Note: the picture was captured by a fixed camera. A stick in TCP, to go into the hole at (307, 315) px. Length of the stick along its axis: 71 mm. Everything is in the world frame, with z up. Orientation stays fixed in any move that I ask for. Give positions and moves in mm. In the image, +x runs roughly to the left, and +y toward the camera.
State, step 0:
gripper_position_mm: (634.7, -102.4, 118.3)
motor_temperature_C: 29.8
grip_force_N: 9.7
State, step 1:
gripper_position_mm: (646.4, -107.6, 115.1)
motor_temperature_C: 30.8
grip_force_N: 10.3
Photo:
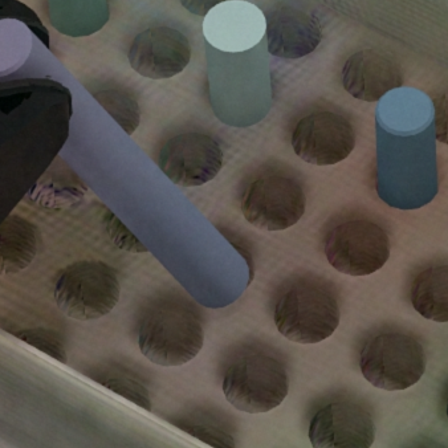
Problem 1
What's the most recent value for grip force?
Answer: 10.3 N
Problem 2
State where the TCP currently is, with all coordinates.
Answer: (646.4, -107.6, 115.1)
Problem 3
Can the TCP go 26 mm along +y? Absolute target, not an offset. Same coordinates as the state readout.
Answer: (646.4, -81.6, 115.1)
